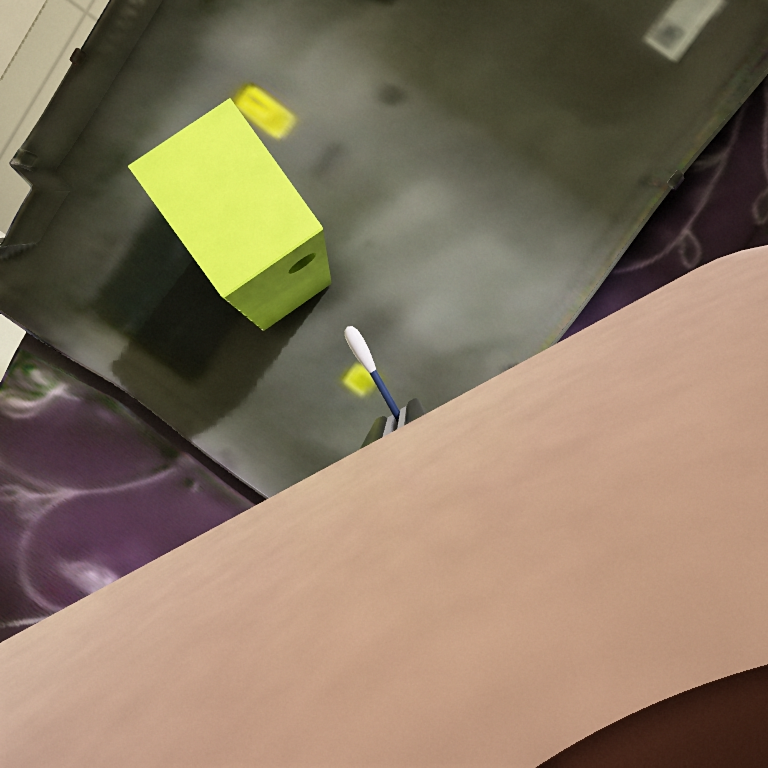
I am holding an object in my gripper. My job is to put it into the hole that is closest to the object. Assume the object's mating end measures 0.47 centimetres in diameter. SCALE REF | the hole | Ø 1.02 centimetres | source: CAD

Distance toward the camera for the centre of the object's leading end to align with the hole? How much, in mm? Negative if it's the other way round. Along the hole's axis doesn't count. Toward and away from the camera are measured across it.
-2.5

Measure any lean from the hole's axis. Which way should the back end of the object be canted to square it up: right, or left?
It should be canted right.

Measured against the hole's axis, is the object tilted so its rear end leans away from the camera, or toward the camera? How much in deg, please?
Away, 6°

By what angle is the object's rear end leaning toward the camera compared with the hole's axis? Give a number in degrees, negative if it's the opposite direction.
-6
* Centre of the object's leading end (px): (347, 326)
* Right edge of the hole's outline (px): (316, 253)
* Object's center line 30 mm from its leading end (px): (397, 414)
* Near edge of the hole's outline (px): (299, 259)
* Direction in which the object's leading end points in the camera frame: [-0.49, -0.87, -0.11]
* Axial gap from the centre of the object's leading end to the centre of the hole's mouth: 23.3 mm
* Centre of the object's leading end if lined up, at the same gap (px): (348, 327)
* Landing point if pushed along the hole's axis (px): (300, 261)
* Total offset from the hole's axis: 2.5 mm
